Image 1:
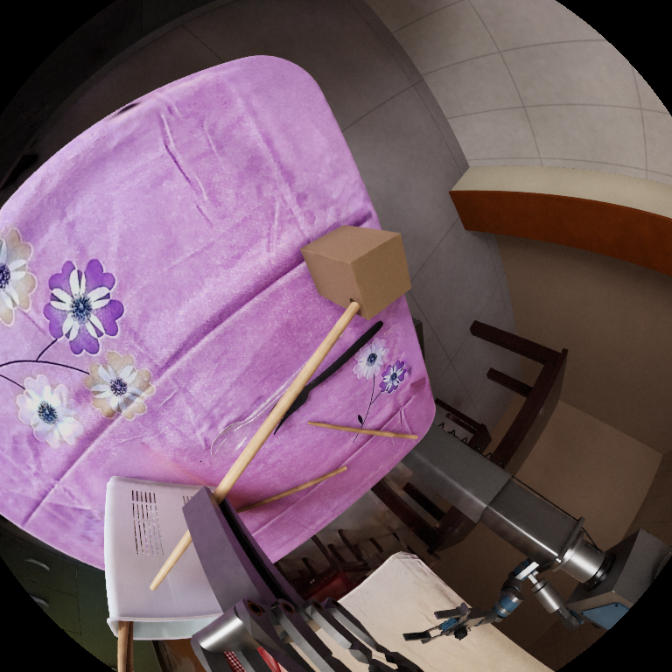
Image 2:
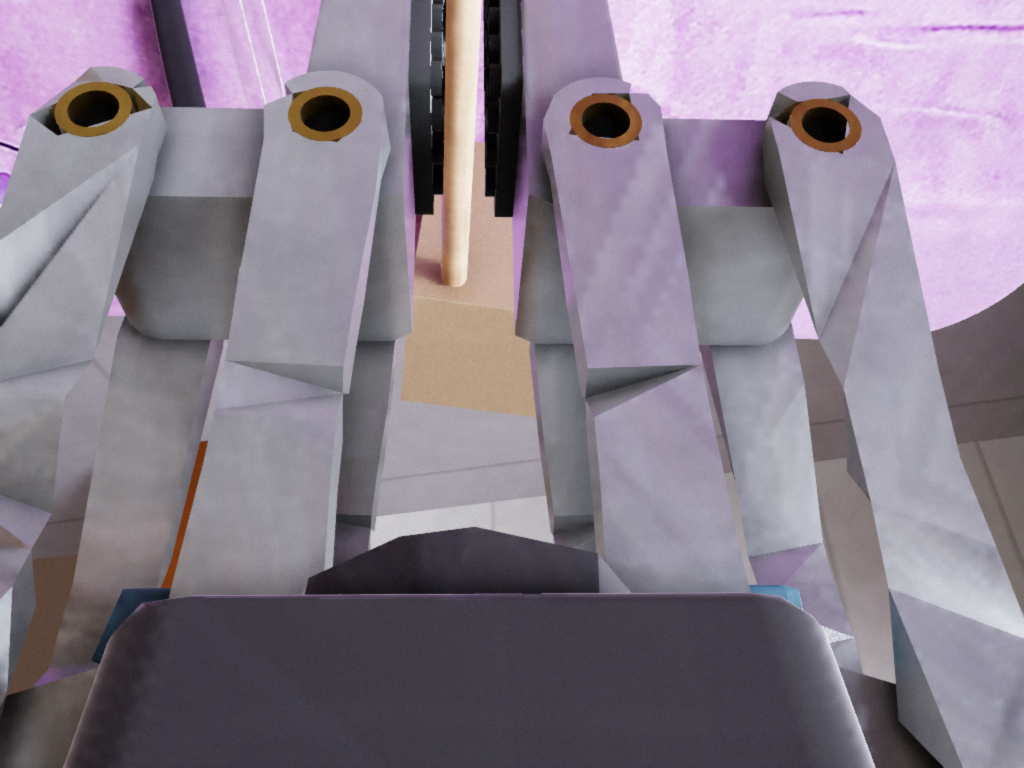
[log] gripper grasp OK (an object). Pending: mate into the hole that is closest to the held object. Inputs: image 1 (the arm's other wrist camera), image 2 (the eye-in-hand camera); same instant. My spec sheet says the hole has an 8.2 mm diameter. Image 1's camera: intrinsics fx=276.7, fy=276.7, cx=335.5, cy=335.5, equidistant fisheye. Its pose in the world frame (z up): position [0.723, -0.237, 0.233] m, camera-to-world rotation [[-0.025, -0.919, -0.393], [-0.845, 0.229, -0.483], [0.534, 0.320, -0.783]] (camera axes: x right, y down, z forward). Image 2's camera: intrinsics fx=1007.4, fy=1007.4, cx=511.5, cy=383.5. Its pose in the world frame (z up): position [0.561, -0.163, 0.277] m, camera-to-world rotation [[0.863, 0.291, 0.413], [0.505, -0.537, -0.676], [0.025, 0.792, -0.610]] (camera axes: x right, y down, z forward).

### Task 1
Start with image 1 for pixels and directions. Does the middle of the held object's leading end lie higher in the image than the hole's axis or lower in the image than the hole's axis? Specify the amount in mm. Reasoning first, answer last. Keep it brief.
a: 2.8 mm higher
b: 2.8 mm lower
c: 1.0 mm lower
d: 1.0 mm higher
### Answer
Leading end at (355, 305), hole at (353, 302)
Gap along the axis ≈ 1.2 mm
Pushed straight in, it lands at (357, 304)
Its miss has a component of 3.6 px toward the bottom of the picture
Scale that way ≈ 1.28 px/mm
Offset = 3.6 / 1.28 = 2.8 mm
So: b

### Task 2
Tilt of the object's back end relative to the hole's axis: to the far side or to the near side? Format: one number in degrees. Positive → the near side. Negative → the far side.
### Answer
16

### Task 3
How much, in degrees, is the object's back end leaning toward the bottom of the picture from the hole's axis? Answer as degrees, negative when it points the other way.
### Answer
14

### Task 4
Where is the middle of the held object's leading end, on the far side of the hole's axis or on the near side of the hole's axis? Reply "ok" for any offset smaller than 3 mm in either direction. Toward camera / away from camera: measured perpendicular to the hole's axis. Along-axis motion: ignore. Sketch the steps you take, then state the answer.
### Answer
Image 1: leading end at (355, 305), hole at (353, 302)
Image 2: leading end at (454, 276), hole at (454, 266)
Let g be the gap along the axis, d the offset away from image 1's camera, and s the offset downward in image 1
s ≈ 2.8 mm
In image 1 it looks -0.6 mm out along the axis: 0.91 g + 0.41 d = -0.6
In image 2 it looks 0.3 mm across the axis (right is positive): -0.59 d - 0.81 s = 0.3
Solving: g = 1.3 mm, d = -4.4 mm
So: Near side

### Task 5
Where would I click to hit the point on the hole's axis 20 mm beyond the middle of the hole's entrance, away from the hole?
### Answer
(333, 316)

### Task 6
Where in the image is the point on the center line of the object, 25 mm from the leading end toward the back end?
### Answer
(340, 327)

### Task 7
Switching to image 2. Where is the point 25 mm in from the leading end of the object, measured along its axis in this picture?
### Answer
(455, 241)

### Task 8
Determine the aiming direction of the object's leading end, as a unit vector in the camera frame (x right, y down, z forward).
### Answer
[-0.06, 0.28, 0.96]

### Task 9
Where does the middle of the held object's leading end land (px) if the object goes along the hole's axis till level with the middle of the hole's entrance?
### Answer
(453, 279)
